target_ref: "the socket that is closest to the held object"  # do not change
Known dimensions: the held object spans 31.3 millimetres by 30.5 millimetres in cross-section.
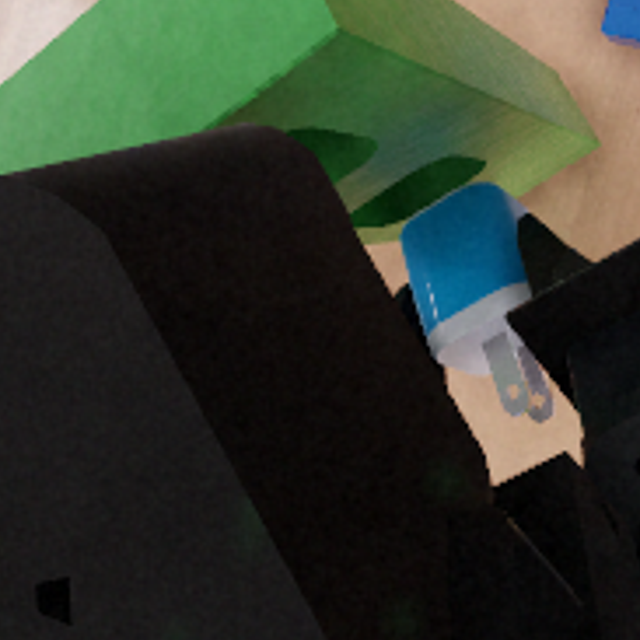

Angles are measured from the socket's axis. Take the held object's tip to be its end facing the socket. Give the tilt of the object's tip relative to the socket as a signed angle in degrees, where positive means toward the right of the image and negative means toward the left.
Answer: +7°

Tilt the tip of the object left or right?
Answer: Left

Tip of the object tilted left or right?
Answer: Right

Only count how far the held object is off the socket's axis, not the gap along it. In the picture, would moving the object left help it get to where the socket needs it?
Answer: Yes

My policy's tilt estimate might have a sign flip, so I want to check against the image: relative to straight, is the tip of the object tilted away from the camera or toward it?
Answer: The tip is tilted away from the camera.

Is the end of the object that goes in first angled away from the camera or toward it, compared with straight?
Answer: away

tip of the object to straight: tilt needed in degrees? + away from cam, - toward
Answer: -20°
